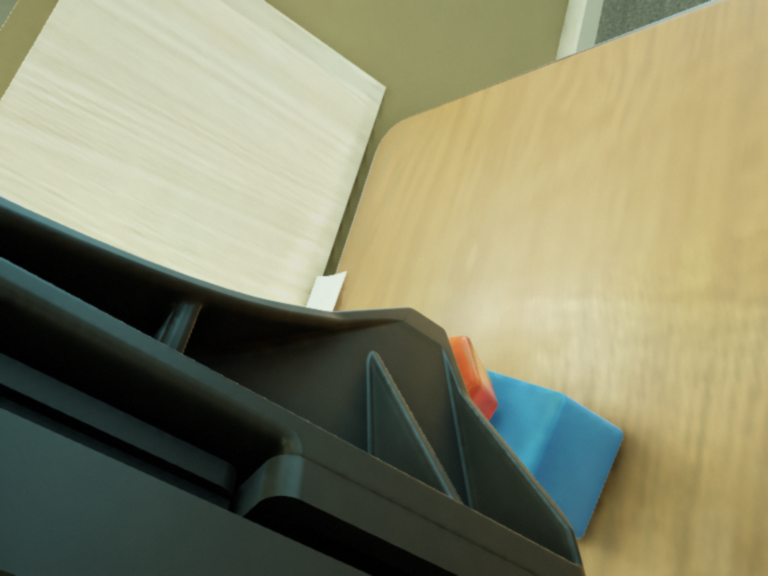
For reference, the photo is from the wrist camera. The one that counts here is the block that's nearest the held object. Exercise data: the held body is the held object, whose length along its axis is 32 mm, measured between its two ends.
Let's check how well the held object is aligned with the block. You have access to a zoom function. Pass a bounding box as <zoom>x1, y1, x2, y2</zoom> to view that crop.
<zoom>330, 260, 610, 540</zoom>
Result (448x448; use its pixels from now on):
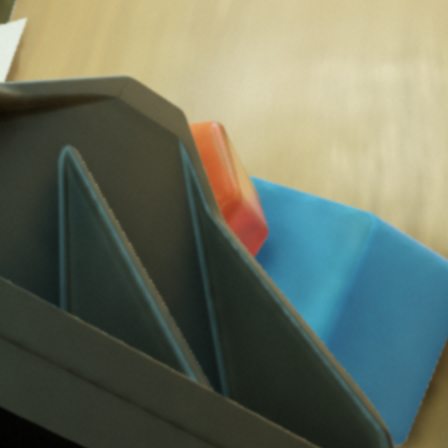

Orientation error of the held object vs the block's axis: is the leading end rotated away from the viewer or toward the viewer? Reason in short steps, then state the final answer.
If it were straight, the held object would be seen about 43° from end-on
It's seen about 48° from end-on
Its tail end leans 48 - 43 = 5° away from the viewer, so its leading end points toward the viewer
Answer: toward

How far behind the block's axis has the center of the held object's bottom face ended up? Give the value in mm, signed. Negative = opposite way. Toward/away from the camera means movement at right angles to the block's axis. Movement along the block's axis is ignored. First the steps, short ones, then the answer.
Leading end at (233, 235), block at (264, 279)
Gap along the axis ≈ 1.8 mm
Pushed straight on, it lands at (240, 238)
Its miss has a component of 38.5 px away from the viewer
Scale that way ≈ 4.86 px/mm
Offset = 38.5 / 4.86 = 7.9 mm
Answer: +7.9
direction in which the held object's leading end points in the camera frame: [0.75, 0.43, 0.51]
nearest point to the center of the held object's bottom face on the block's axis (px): (257, 275)
